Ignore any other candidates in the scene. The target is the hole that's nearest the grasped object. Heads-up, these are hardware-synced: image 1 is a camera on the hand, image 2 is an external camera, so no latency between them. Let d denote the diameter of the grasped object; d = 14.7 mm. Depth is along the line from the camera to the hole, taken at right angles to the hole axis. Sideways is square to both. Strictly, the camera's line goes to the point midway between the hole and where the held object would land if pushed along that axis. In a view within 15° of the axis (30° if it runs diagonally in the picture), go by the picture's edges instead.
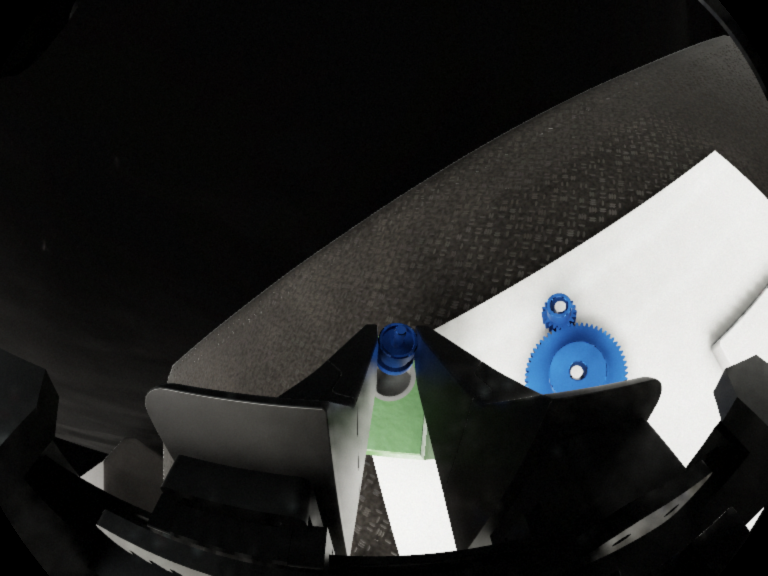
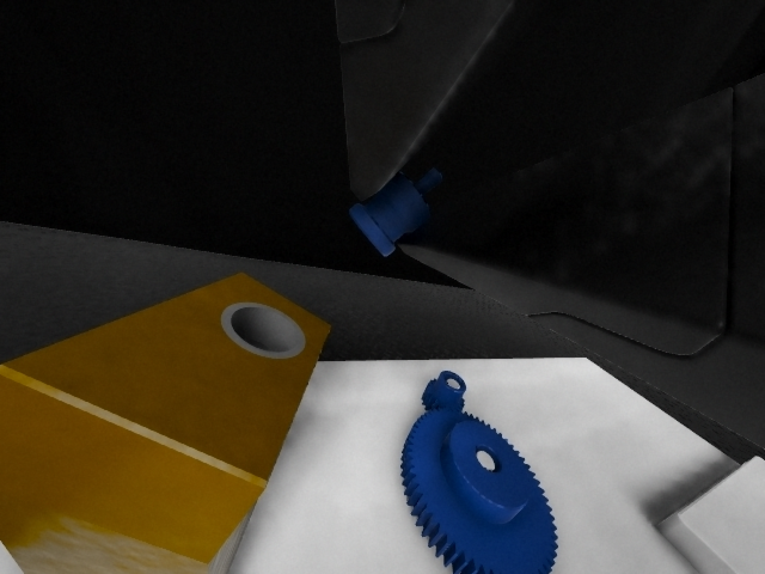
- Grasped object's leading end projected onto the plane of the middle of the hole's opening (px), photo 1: (407, 391)
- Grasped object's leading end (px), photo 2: (367, 234)
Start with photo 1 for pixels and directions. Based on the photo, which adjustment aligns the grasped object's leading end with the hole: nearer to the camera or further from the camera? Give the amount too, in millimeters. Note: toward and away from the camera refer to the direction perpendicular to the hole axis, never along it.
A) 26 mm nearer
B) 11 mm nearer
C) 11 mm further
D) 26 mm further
C
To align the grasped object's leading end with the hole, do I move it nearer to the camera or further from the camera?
Further
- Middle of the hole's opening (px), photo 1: (390, 377)
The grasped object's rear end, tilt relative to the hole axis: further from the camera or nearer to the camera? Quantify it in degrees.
8 degrees nearer
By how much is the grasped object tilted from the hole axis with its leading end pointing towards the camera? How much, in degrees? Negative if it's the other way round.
-8
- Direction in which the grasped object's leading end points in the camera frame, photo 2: [-0.77, 0.62, 0.15]
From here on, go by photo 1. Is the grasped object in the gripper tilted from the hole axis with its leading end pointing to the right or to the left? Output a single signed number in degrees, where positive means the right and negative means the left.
-13
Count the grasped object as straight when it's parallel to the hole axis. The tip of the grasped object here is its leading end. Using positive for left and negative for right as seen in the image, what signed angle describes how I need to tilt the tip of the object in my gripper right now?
-13°
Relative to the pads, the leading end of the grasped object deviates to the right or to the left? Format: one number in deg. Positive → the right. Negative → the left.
-1
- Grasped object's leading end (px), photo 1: (393, 357)
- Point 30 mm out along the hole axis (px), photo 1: (378, 352)
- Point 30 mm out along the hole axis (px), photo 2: (317, 248)
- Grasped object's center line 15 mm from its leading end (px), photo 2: (414, 194)
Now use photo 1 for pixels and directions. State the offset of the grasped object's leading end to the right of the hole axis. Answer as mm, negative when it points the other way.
5
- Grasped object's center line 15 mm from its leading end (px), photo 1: (398, 340)
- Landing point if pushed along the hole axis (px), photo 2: (286, 356)
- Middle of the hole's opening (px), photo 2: (267, 328)
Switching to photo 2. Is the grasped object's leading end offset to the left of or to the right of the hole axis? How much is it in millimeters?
9 mm right
